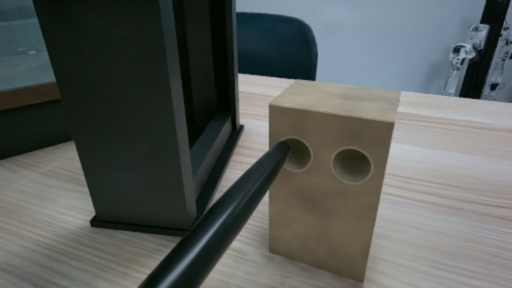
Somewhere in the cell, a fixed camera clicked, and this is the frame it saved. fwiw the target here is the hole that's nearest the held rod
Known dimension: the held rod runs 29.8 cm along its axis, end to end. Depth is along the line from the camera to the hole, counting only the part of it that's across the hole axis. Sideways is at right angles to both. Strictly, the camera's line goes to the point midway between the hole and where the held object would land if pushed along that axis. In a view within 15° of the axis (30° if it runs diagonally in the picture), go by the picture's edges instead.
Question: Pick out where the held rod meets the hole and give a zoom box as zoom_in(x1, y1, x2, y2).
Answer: zoom_in(230, 90, 340, 200)
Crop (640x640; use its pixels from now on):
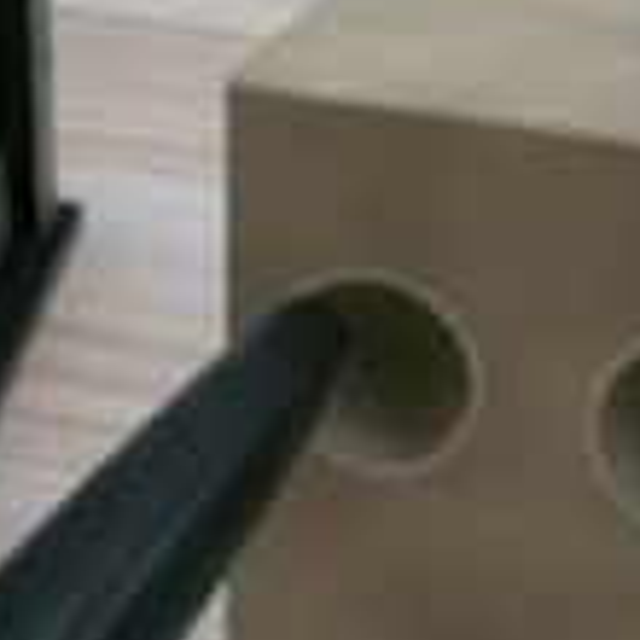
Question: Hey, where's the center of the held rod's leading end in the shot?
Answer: (320, 331)
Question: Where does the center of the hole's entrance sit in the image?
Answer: (371, 374)
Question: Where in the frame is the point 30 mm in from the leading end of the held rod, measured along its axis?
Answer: (147, 545)
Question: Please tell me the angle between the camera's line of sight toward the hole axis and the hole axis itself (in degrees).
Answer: 33.9°
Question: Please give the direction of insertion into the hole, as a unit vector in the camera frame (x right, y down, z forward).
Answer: [0.42, -0.43, 0.80]
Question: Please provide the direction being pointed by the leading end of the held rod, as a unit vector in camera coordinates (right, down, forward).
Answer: [0.42, -0.42, 0.80]
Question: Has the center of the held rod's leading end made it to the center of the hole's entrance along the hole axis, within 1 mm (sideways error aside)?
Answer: no
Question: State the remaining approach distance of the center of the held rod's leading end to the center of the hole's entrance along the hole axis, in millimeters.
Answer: 6 mm
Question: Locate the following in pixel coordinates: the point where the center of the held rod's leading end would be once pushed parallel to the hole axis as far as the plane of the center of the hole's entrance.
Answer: (350, 294)
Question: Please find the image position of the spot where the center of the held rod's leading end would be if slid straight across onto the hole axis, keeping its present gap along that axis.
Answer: (343, 413)
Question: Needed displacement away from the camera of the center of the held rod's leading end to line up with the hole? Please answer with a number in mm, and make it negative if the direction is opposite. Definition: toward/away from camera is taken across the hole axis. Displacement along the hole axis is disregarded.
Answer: +5
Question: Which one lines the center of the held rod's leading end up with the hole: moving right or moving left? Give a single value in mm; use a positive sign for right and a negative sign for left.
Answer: +5
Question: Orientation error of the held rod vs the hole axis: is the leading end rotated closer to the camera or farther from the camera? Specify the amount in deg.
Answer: farther, 0.1°
